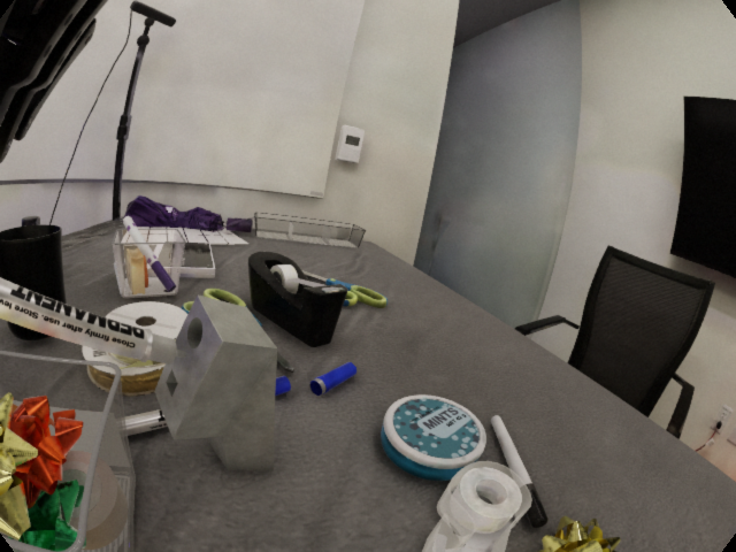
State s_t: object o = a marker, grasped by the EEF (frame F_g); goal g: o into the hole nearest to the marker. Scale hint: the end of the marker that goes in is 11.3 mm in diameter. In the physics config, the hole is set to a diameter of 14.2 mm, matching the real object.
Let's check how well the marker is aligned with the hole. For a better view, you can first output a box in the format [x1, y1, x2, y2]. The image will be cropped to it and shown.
[100, 290, 220, 410]
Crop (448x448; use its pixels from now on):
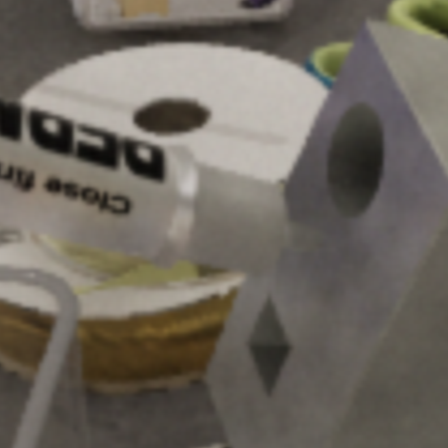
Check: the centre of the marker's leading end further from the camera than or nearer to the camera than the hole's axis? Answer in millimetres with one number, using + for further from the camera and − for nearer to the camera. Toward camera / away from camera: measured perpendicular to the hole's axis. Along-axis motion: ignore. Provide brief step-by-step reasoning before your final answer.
Leading end at (321, 241), hole at (354, 160)
Gap along the axis ≈ 1.9 mm
Pushed straight in, it lands at (334, 243)
Its miss has a component of 12.4 px further from the camera
Scale that way ≈ 3.86 px/mm
Offset = 12.4 / 3.86 = 3.2 mm
So: +3.2
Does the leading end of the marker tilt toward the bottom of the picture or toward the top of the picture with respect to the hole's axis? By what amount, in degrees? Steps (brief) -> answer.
Leading end at (321, 241)
30 mm back along its center line: (100, 188)
If it were straight, that would be at (93, 208)
The difference has a component of 20.9 px toward the top of the picture
At about 9.28 px/mm, that's 20.9 / 9.28 = 2.3 mm
Its rear end leans asin(2.3 / 30) = 4° that way, so its leading end points toward the bottom of the picture
So: Down, 4 deg
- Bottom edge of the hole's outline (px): (348, 219)
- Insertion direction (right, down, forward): [0.48, 0.26, 0.84]
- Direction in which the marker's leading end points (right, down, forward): [0.43, 0.33, 0.84]
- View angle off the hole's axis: 61 deg
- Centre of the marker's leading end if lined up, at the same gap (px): (341, 158)
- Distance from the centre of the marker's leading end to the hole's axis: 10.9 mm
